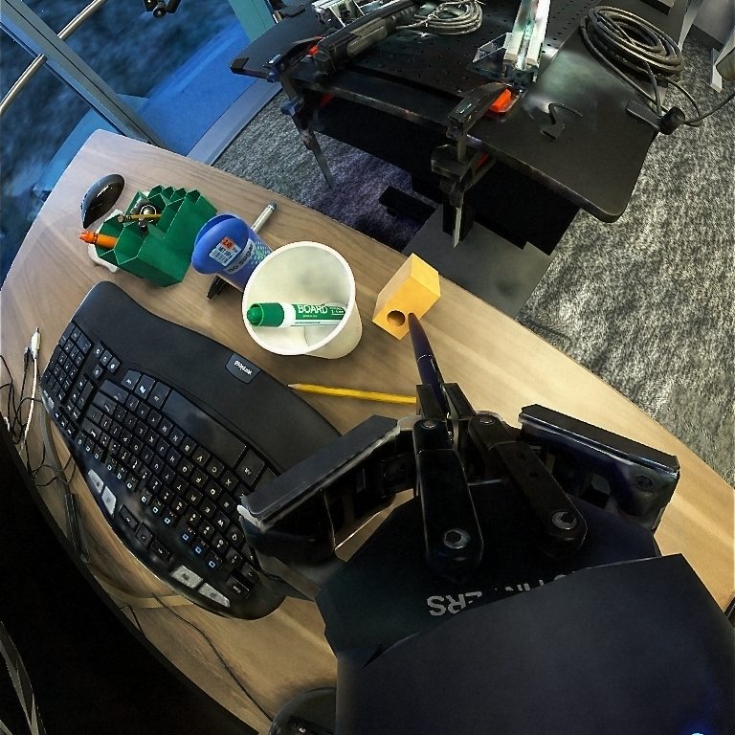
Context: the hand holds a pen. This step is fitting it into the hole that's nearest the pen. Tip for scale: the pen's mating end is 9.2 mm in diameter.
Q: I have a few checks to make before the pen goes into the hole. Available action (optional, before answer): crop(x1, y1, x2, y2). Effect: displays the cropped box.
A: crop(370, 270, 470, 370)
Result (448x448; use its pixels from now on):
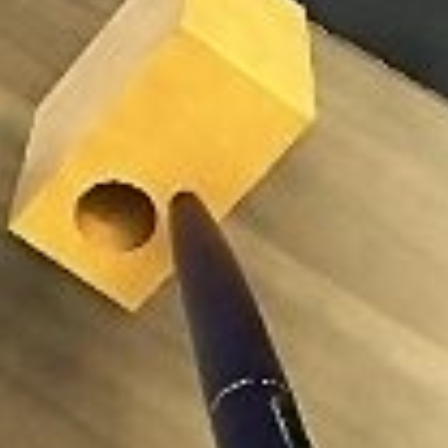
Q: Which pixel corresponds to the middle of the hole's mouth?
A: (115, 217)
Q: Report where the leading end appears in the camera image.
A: (185, 204)
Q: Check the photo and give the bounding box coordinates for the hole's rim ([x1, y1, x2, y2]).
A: [73, 180, 157, 253]
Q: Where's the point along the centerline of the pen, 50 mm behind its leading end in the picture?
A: (229, 342)
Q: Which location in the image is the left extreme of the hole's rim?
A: (73, 213)
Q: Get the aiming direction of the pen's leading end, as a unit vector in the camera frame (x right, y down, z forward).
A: [-0.01, -0.49, 0.87]
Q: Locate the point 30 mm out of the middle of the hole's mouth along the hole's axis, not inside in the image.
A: (101, 313)
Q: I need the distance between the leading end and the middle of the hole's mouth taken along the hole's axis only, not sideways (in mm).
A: 8 mm
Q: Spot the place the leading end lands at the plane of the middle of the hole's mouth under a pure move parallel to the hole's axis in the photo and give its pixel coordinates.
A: (186, 181)
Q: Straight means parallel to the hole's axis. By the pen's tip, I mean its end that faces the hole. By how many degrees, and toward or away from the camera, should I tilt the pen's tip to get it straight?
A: 8 degrees, toward the camera.
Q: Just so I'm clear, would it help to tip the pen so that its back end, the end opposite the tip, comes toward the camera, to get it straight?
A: No
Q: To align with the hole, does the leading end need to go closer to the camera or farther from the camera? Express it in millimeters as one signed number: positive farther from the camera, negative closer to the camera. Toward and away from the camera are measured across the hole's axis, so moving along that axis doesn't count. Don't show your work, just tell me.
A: 8
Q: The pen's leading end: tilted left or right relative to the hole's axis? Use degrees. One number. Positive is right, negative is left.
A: -8
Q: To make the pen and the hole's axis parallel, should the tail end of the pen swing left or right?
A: Left
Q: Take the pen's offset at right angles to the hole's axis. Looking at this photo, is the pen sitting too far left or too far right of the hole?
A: It's sitting too far right.
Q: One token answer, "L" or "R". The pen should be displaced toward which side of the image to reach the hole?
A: L
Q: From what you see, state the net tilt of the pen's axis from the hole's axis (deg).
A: 11°
